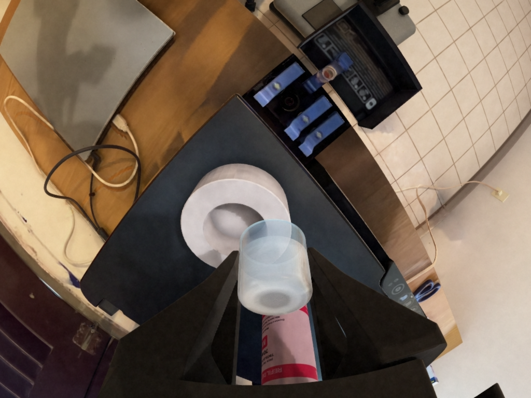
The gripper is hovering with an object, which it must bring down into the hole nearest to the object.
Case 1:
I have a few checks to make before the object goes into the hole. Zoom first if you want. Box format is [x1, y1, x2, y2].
[120, 140, 360, 380]
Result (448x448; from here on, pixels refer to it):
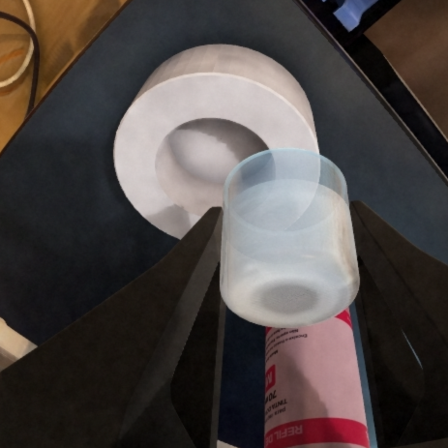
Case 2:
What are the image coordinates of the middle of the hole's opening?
(214,172)
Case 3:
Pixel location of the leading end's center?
(285,194)
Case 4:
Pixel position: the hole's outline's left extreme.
(154,166)
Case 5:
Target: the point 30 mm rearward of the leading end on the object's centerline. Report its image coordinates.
(289,281)
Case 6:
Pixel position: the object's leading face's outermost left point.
(223,191)
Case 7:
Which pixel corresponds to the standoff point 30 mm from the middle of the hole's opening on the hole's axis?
(202,236)
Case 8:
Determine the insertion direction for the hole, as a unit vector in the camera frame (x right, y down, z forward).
[0.00, -0.44, 0.90]
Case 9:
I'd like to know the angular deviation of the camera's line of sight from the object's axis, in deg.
45 deg
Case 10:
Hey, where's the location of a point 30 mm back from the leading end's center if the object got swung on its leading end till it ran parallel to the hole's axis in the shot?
(288,271)
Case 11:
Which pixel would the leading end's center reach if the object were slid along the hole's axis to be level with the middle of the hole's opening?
(284,167)
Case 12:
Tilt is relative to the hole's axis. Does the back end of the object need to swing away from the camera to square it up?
No
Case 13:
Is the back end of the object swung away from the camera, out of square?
Yes
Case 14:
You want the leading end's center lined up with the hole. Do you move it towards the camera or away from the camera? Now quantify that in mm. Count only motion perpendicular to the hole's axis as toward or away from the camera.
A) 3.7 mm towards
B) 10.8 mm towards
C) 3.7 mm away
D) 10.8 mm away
C
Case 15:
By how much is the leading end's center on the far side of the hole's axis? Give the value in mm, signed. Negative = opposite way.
-3.7
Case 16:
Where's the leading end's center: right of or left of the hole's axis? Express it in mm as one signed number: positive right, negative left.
+21.6
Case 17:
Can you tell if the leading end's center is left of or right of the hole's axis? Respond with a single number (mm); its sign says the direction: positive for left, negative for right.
-21.6
